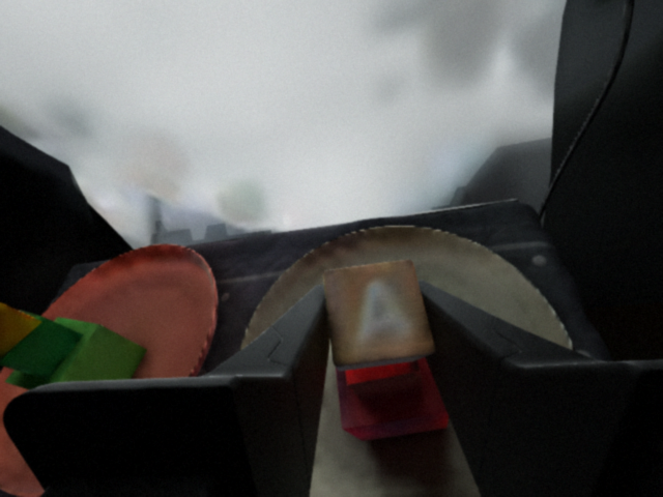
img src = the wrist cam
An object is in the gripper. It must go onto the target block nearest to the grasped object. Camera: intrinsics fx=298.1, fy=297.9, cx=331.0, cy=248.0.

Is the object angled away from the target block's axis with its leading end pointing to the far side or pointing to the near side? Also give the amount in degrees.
Far side, 16.2°

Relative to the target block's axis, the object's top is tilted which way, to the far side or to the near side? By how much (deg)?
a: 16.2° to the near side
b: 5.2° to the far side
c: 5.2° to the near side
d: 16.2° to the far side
a

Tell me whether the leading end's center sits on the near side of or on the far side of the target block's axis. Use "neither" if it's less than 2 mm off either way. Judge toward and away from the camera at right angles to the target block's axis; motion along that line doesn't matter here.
neither

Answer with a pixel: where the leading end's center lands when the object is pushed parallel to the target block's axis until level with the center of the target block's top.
[376, 342]

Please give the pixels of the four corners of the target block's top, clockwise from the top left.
[337, 317], [401, 303], [421, 371], [346, 385]

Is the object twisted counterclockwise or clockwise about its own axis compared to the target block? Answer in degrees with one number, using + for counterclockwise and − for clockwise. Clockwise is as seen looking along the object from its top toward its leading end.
-1.4

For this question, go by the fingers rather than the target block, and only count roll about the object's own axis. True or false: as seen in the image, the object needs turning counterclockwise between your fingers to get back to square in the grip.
False

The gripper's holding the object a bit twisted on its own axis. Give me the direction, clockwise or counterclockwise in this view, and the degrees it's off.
Counterclockwise, 5.1°

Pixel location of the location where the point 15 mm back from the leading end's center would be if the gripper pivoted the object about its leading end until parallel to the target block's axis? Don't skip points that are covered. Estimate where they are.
[363, 309]

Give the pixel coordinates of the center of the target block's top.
[375, 342]

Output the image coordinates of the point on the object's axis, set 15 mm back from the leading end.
[372, 318]

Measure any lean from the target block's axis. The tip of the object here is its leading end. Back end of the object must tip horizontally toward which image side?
Left

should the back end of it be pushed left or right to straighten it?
left

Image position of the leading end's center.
[369, 326]
